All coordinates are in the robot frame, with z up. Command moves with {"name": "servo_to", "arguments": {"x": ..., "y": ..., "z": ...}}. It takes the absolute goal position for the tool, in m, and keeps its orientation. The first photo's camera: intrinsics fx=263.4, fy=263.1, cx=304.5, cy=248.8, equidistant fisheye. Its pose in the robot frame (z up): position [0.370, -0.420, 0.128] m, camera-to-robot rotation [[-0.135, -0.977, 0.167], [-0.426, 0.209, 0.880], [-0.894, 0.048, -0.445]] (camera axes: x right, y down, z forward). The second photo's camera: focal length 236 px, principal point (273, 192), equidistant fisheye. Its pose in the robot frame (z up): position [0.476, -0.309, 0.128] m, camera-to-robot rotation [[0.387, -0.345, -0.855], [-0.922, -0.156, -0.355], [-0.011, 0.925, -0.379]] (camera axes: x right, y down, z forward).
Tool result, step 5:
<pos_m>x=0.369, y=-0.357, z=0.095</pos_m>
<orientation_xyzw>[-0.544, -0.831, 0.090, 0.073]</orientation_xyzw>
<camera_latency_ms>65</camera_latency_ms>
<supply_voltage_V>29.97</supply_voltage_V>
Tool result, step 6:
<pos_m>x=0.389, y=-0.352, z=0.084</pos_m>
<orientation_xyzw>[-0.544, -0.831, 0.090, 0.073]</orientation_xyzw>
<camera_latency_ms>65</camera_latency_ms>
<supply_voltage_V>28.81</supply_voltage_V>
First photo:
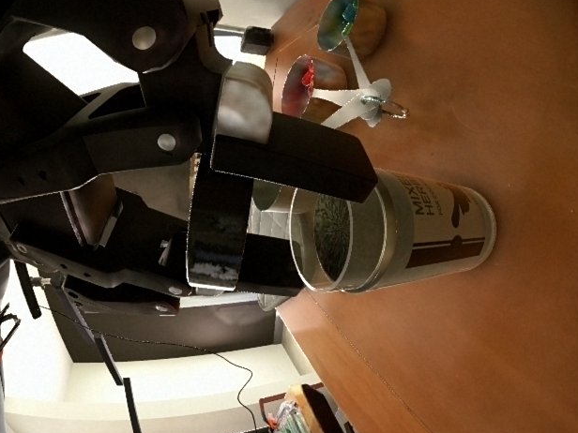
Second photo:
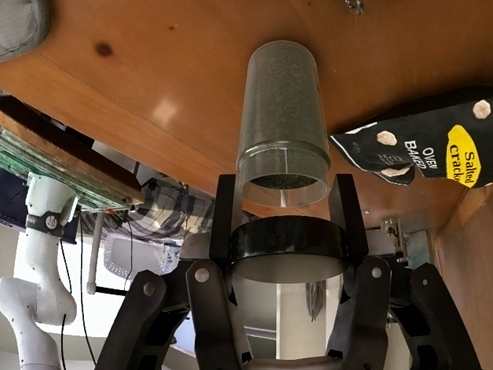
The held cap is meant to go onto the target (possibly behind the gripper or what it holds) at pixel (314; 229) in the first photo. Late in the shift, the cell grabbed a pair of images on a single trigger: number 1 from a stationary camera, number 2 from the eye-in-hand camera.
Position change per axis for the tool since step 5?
x=0.020, y=0.005, z=-0.011

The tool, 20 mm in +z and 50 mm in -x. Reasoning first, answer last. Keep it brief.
Now at x=0.389, y=-0.352, z=0.084
Move by x=-0.050, y=0.000, z=0.020
x: 0.389 - 0.050 = 0.339
y: -0.352 + 0.000 = -0.352
z: 0.084 + 0.020 = 0.104
So: {"name": "servo_to", "arguments": {"x": 0.339, "y": -0.352, "z": 0.104}}
